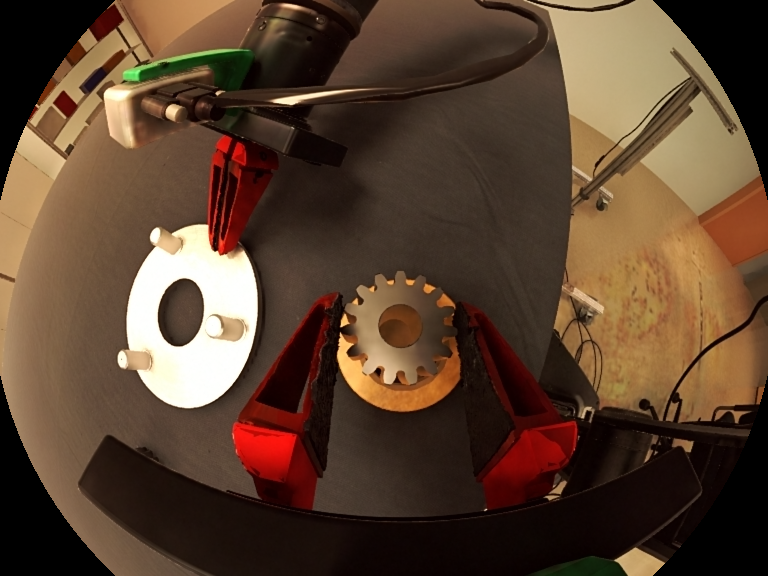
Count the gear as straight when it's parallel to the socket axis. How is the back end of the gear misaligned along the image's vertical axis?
Tilted up
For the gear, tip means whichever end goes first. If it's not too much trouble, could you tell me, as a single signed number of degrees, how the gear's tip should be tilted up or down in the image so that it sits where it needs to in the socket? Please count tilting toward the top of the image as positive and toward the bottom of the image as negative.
+4.2°
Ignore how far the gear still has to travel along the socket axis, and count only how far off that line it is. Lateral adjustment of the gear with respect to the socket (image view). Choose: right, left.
Right
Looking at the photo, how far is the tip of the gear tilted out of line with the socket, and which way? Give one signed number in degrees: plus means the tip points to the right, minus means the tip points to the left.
-3.5°
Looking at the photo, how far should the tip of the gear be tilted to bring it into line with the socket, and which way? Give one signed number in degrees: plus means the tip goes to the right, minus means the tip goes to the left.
3.5°
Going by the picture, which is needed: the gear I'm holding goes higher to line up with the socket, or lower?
lower
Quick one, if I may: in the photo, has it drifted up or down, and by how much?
Up, 3.1 mm
